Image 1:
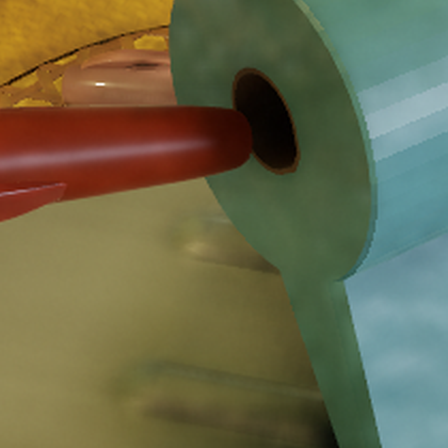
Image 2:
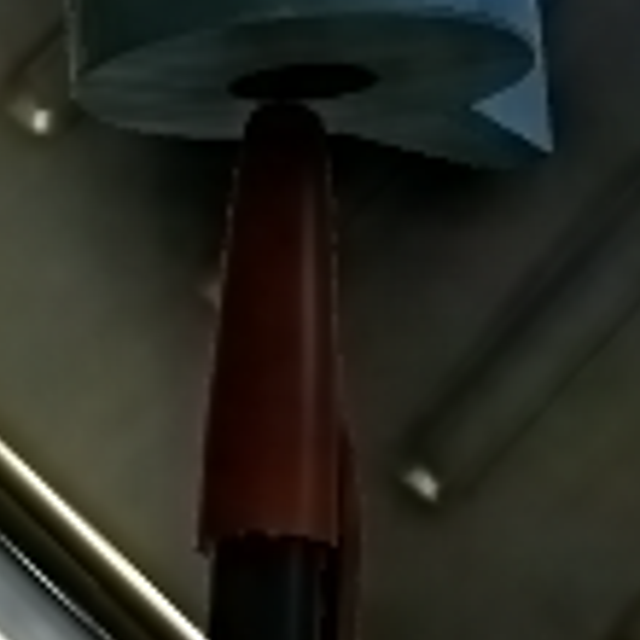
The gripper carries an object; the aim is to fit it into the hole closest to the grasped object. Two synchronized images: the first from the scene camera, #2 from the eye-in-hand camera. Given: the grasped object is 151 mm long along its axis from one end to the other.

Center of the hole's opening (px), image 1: (265, 122)
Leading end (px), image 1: (238, 138)
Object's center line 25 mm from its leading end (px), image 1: (36, 155)
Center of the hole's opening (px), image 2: (305, 83)
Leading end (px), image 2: (285, 119)
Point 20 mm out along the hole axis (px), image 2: (324, 321)
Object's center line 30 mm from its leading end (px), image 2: (269, 461)
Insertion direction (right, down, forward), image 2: [-0.07, -0.99, 0.15]
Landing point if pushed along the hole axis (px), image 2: (283, 92)
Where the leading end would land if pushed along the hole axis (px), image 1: (255, 131)
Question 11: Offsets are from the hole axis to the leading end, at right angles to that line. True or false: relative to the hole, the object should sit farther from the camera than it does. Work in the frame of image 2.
False
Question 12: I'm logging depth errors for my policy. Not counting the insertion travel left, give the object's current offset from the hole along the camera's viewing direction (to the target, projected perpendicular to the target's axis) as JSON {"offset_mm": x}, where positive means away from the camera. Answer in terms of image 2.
{"offset_mm": 2.3}
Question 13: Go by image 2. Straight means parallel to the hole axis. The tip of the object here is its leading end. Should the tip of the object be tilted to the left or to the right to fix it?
The tip should be tilted to the left.
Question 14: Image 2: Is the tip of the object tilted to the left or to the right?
The tip is tilted to the right.
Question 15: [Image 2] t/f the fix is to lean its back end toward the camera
false
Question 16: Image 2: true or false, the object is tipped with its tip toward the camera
false
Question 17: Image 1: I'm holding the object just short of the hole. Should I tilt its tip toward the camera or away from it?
Toward the camera.
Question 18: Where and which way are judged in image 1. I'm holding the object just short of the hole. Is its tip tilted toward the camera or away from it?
Away from the camera.
